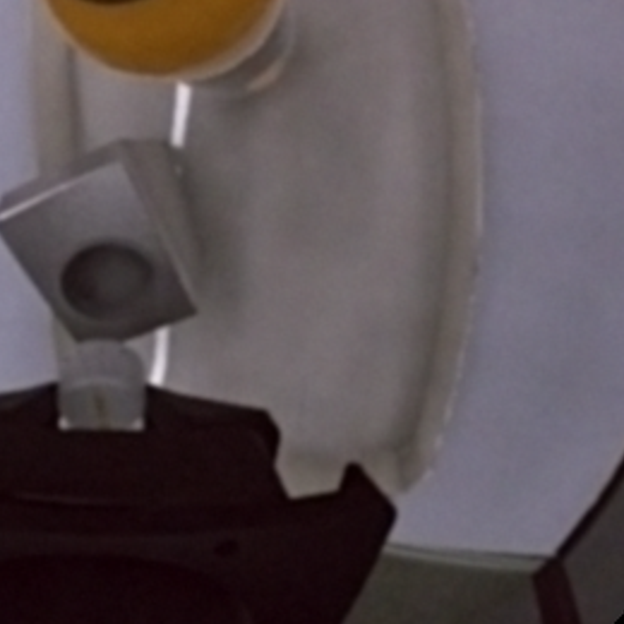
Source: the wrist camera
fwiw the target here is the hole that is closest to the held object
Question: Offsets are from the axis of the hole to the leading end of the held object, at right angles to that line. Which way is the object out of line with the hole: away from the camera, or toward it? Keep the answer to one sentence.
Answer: It is out of line away from the camera.
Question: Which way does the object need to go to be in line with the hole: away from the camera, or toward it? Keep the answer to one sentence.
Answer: It needs to go toward the camera.
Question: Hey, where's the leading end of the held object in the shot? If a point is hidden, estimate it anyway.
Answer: (102, 369)
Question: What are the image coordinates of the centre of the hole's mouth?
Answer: (108, 284)
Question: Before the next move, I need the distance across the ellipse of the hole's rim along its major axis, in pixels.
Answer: 96
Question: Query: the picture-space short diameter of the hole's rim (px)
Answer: 77
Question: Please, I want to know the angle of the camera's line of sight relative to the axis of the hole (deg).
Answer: 36
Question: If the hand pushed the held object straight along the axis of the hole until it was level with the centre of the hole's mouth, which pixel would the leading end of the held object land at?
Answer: (102, 329)
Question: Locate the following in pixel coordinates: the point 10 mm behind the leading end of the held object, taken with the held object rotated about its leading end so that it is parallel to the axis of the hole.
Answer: (102, 389)
